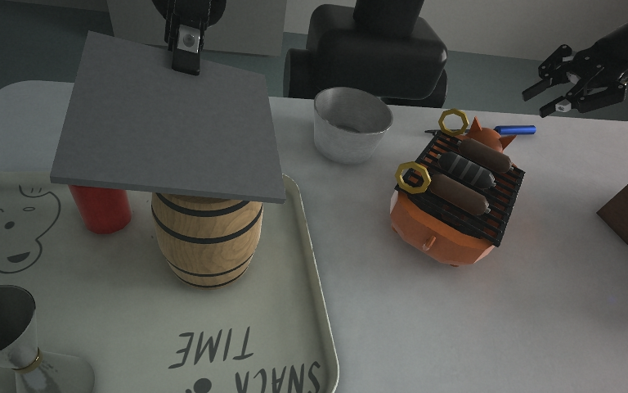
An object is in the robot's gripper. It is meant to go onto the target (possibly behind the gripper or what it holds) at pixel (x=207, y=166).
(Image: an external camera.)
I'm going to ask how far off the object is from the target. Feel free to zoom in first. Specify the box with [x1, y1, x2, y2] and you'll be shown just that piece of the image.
[0, 0, 330, 330]
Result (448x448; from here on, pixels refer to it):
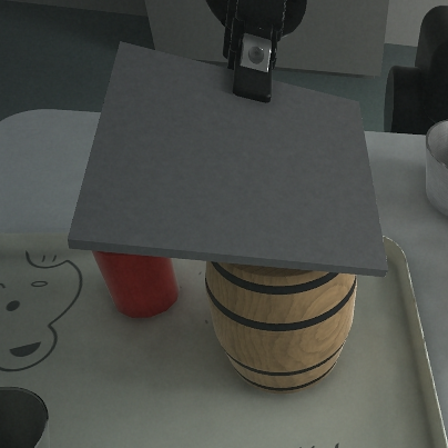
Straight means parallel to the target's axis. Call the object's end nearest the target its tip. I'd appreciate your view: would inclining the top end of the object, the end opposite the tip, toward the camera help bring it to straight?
No
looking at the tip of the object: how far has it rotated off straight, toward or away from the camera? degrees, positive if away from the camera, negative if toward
+8.1°
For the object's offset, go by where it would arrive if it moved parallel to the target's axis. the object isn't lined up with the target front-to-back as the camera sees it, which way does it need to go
forward, toward the camera
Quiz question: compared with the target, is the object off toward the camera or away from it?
Away from it
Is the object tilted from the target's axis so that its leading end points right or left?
left
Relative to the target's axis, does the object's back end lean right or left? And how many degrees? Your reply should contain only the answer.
12.6 degrees right
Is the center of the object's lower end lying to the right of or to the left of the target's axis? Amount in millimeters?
15.4 mm left
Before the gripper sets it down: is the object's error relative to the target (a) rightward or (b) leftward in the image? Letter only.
b
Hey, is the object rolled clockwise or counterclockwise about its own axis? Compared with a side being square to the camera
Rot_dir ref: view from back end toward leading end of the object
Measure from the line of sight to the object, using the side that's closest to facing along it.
counterclockwise
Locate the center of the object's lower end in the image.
(248, 161)
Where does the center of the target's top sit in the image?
(282, 225)
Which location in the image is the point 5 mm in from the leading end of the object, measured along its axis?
(250, 154)
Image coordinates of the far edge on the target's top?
(277, 182)
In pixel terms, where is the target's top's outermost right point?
(350, 223)
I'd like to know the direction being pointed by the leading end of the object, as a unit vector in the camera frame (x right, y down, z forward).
[-0.41, 0.57, 0.71]
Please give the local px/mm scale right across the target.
1.8
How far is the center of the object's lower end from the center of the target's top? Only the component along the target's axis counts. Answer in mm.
27.8 mm
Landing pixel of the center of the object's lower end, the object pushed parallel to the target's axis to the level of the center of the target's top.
(252, 200)
